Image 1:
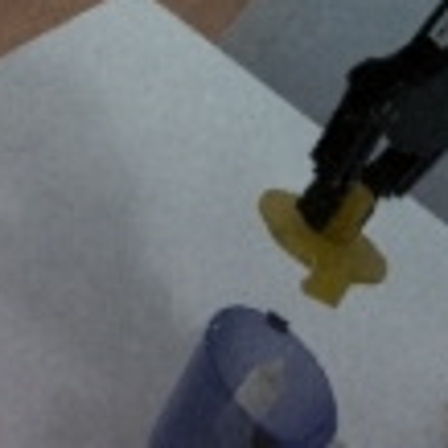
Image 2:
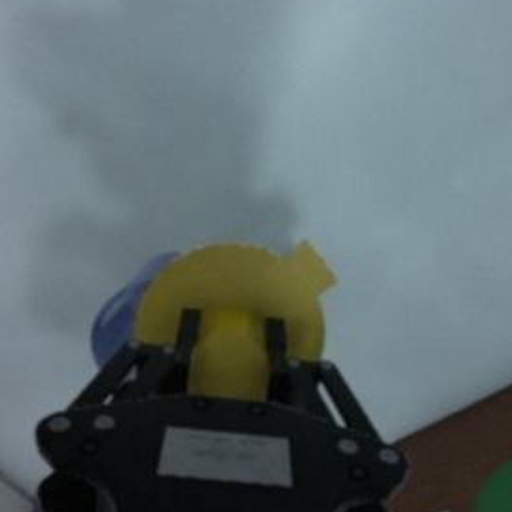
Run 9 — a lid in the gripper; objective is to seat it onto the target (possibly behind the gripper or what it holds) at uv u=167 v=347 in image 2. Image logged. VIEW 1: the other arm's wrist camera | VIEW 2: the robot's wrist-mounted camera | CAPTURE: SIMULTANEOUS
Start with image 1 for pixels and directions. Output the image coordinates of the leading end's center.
(311, 255)
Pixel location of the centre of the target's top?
(273, 372)
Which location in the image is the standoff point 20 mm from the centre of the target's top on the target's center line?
(304, 332)
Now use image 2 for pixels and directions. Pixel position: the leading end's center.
(230, 325)
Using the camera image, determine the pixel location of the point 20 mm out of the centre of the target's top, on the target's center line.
(161, 374)
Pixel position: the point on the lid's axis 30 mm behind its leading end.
(229, 358)
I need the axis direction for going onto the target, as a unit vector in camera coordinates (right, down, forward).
[-0.02, -0.43, 0.90]
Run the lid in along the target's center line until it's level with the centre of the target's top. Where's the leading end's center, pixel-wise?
(232, 289)
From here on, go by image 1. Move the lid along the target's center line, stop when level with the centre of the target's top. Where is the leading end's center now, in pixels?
(272, 305)
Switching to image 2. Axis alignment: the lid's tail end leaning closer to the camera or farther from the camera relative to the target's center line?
Closer
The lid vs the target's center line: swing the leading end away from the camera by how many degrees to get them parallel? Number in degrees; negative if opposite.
-10
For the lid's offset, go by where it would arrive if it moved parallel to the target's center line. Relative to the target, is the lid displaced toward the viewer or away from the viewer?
Toward the viewer
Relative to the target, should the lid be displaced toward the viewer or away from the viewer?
Away from the viewer
